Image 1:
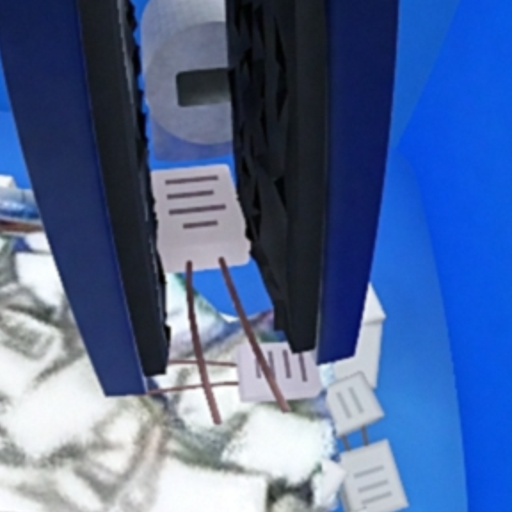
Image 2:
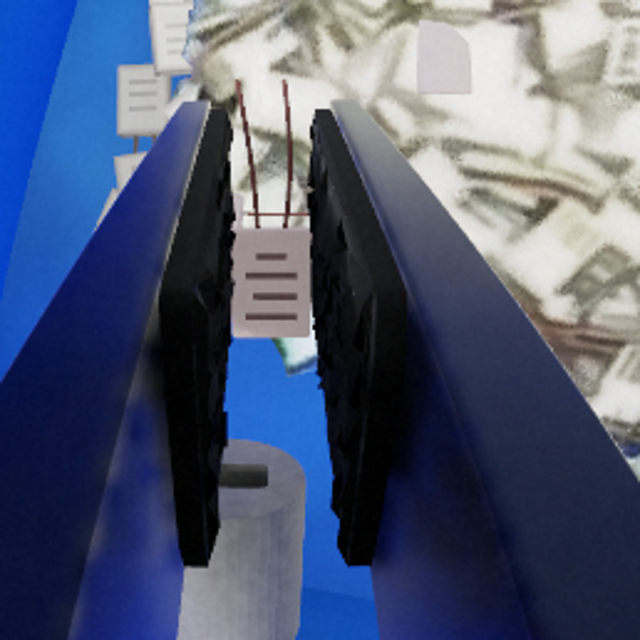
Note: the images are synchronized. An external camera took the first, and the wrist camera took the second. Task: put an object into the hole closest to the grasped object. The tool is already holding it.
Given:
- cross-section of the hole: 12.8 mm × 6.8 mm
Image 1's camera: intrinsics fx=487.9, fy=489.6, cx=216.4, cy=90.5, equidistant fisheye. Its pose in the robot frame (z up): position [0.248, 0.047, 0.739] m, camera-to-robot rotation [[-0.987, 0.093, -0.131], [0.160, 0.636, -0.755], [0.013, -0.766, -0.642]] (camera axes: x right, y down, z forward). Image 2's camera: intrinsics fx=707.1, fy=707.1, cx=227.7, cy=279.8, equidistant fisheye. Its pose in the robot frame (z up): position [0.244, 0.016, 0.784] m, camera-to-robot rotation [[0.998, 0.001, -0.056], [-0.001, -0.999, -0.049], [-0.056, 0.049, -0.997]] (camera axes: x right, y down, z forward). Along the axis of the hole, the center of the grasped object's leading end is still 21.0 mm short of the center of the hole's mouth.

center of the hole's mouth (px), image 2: (223, 475)
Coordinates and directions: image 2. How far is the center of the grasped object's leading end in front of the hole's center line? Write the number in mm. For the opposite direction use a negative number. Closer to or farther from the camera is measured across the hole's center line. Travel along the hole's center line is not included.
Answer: -2.3
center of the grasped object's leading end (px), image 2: (271, 334)
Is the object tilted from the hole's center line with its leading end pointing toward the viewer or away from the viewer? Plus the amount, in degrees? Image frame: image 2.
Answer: toward, 1°
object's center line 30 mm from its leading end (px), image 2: (270, 111)
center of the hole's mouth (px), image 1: (213, 86)
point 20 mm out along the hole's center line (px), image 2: (221, 346)
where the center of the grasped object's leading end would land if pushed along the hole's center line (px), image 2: (270, 467)
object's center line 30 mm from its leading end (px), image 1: (229, 378)
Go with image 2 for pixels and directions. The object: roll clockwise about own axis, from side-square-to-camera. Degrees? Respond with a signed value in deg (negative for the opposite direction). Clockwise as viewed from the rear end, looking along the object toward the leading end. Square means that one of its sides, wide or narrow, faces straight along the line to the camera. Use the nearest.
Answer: 1
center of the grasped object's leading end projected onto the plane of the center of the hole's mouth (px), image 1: (175, 103)
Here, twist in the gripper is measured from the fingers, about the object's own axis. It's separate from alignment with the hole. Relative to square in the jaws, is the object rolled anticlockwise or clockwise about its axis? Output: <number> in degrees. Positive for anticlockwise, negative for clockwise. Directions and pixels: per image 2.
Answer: -2
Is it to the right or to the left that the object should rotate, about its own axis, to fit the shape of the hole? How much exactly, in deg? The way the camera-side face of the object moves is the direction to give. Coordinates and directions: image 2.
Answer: right, 1°
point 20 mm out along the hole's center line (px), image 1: (236, 154)
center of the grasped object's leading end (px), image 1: (189, 178)
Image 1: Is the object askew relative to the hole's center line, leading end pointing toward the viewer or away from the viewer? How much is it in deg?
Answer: toward, 1°
